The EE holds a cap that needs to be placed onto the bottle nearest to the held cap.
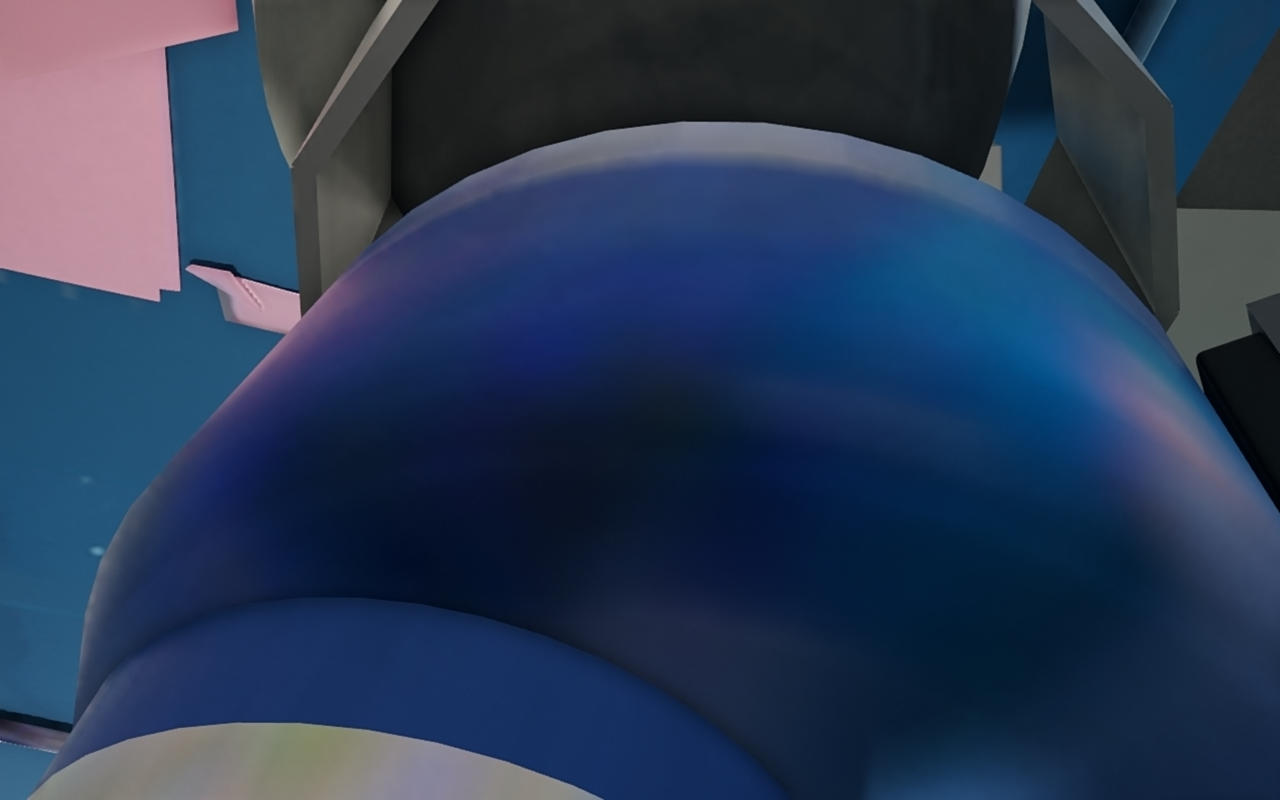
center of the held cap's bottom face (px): (718, 574)
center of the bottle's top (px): (723, 335)
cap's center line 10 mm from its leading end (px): (704, 695)
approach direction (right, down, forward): [0.04, -0.67, 0.74]
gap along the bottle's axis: 8 mm
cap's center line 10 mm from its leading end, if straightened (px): (720, 711)
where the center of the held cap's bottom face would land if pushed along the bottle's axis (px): (716, 483)
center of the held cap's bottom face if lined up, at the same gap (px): (726, 426)
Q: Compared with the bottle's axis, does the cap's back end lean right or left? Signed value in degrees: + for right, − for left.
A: -5
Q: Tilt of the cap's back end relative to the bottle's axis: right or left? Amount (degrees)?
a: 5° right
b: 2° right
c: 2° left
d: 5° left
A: d
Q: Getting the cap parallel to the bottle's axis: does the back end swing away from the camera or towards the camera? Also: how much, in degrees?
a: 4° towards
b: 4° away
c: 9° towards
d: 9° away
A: d
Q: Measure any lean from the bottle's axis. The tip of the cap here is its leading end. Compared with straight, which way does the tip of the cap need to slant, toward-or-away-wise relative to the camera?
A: Toward the camera
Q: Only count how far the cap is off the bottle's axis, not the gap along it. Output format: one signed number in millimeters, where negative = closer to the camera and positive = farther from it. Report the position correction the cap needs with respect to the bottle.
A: -13
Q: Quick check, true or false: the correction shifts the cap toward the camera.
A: True
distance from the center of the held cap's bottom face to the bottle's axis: 13 mm
